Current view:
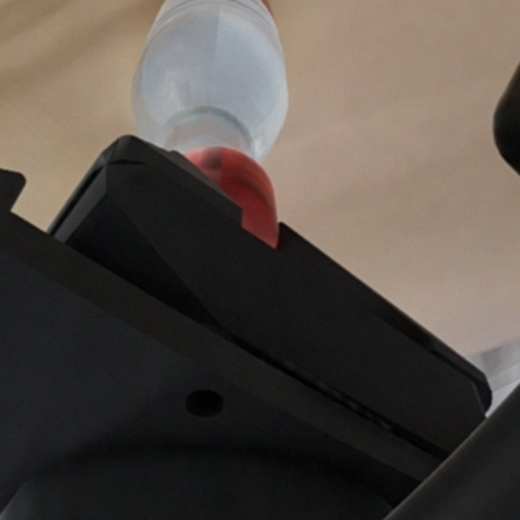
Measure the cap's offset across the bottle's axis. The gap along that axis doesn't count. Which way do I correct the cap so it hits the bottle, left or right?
left
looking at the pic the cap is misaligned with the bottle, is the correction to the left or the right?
to the left
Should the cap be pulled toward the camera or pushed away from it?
pushed
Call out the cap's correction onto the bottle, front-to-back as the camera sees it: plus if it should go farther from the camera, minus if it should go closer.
+3.7 mm
